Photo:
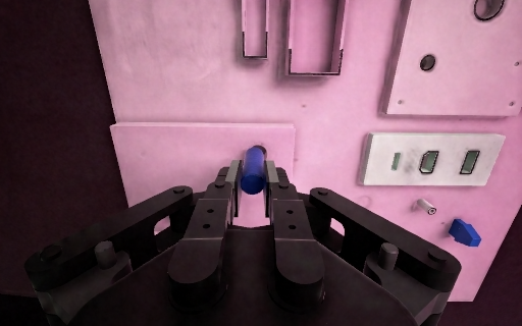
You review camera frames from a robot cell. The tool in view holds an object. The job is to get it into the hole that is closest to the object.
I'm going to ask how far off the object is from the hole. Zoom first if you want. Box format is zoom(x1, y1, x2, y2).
zoom(190, 120, 300, 230)
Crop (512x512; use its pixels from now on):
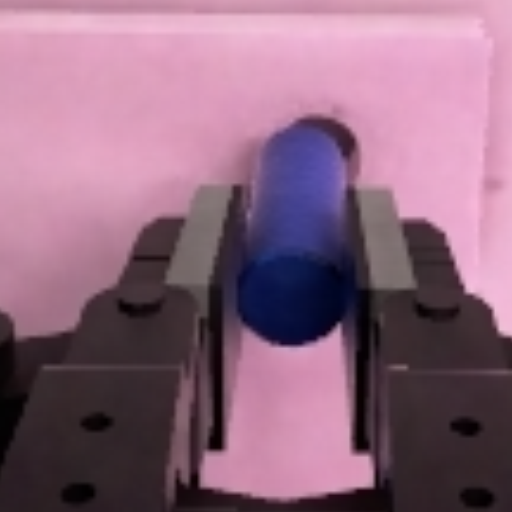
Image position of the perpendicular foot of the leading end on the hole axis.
x=315, y=166
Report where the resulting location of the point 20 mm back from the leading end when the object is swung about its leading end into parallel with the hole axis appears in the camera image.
x=297, y=208
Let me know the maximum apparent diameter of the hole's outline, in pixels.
89
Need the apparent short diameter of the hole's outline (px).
84
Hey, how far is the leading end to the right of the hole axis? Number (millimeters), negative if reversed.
-2.8
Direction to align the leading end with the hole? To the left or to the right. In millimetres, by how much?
2.8 mm right
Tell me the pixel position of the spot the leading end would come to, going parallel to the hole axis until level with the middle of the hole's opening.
x=300, y=158
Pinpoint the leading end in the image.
x=300, y=165
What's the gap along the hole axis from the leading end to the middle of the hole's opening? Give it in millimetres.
Hard to tell at this size: probably 0 to 17 mm. A closer look would help.
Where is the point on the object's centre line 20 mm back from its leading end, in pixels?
x=297, y=212
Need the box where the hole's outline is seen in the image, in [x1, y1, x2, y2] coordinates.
[272, 116, 360, 200]
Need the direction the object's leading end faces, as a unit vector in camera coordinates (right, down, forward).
[0.00, -0.41, 0.91]
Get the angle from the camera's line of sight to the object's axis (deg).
22
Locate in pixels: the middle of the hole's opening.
x=316, y=159
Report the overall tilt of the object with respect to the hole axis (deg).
2
